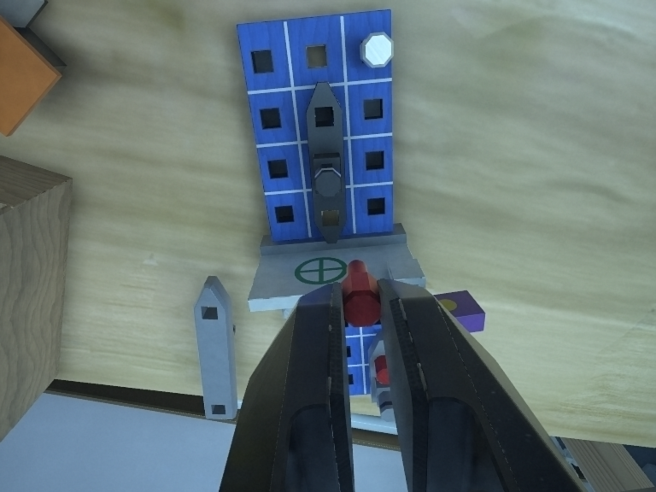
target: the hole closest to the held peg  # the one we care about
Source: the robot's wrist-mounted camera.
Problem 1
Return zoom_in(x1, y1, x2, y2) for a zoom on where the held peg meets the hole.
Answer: zoom_in(250, 150, 450, 350)
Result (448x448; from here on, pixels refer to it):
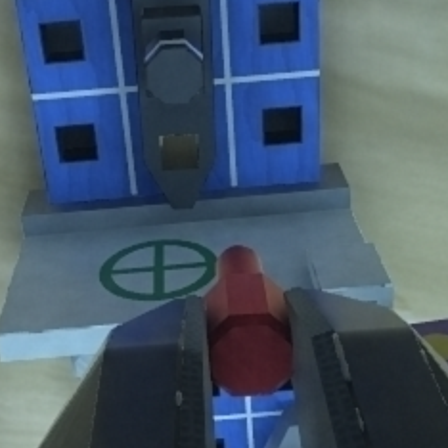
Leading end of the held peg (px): [237, 257]
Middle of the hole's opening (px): [179, 152]
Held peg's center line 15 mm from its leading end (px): [244, 308]
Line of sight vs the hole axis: 22°
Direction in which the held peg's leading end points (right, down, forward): [0.01, -0.39, 0.92]
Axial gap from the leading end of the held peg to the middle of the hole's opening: 53.9 mm
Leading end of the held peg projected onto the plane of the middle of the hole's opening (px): [215, 125]
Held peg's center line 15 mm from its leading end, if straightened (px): [246, 315]
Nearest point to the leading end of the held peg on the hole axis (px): [186, 292]
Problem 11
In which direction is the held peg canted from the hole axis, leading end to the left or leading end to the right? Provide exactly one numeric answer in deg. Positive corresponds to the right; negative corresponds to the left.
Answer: 1
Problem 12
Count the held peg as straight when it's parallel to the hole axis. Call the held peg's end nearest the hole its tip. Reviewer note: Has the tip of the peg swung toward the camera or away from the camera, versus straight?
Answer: The tip has swung 4° away from the camera.
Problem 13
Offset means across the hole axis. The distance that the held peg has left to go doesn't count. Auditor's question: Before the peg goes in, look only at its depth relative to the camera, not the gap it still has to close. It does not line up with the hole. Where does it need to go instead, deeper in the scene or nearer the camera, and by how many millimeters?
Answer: Deeper in the scene, 5.0 mm
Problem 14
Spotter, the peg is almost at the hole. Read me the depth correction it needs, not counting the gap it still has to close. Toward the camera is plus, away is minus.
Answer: -5.0 mm
